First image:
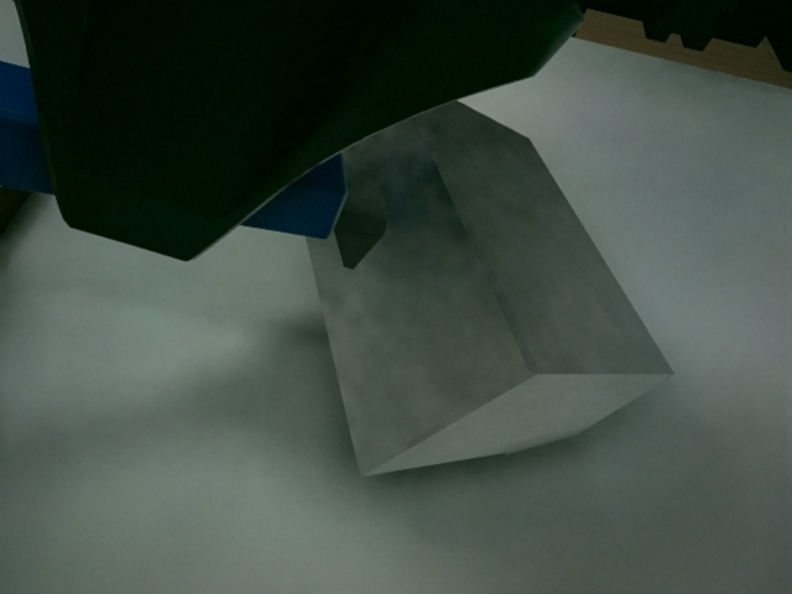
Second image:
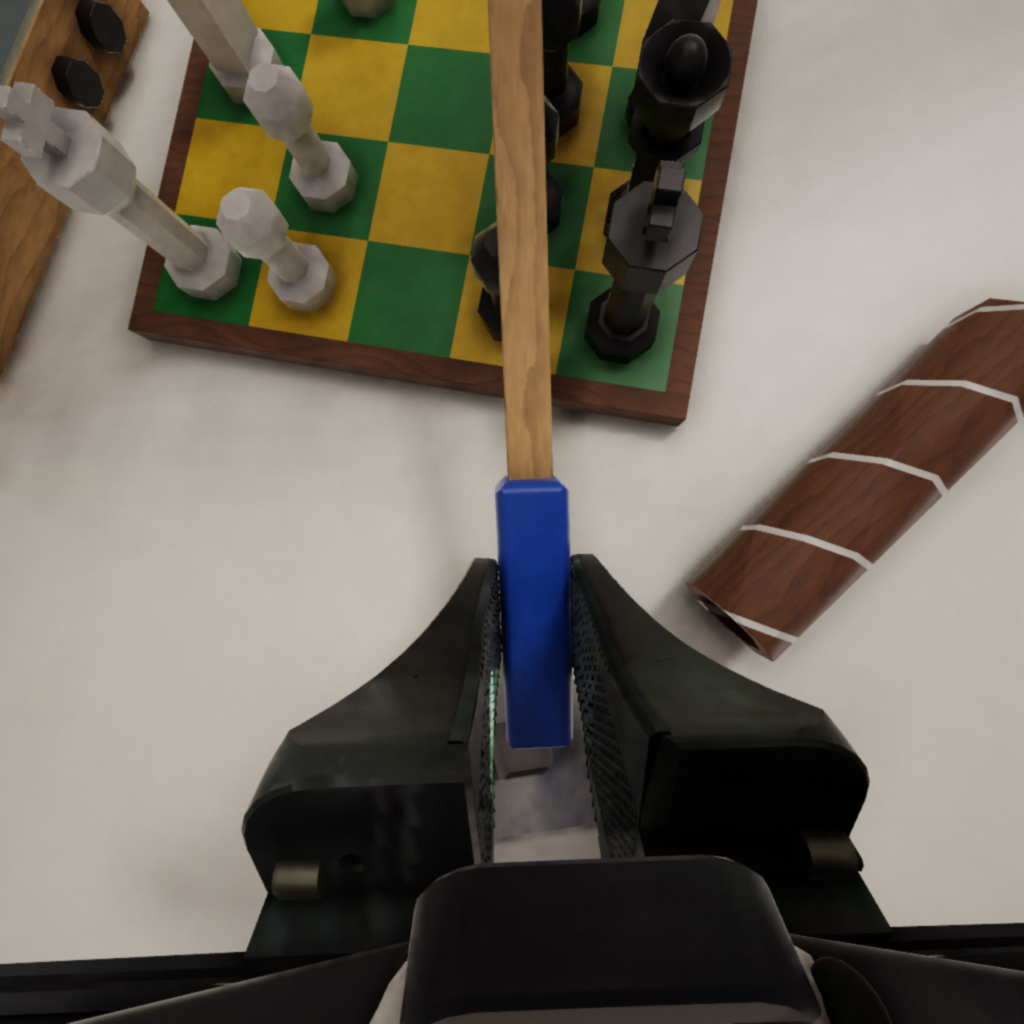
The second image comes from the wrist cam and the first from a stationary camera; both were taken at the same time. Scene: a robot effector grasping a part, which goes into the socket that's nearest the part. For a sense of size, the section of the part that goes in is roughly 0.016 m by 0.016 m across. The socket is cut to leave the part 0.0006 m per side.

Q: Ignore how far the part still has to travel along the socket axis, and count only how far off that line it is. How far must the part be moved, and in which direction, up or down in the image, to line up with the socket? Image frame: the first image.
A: 3.8 mm down

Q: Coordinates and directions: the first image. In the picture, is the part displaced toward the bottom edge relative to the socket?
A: No

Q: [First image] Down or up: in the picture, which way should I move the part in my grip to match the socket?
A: down

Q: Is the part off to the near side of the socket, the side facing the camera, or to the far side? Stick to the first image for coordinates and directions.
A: far

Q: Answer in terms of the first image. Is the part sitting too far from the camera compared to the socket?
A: Yes

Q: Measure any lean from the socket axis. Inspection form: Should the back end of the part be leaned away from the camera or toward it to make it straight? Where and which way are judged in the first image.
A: The back end should be leaned 14.8° toward the camera.

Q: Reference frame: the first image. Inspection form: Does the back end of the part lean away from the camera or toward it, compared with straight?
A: The back end leans 14.8° away from the camera.

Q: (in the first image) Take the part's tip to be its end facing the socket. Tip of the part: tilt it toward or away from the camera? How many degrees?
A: Away, 14.8°

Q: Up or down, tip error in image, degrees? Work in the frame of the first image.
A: Up 3.7°

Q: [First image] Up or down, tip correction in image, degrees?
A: Down 3.7°

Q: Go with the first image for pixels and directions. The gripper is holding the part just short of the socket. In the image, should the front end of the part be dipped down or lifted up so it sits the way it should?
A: down
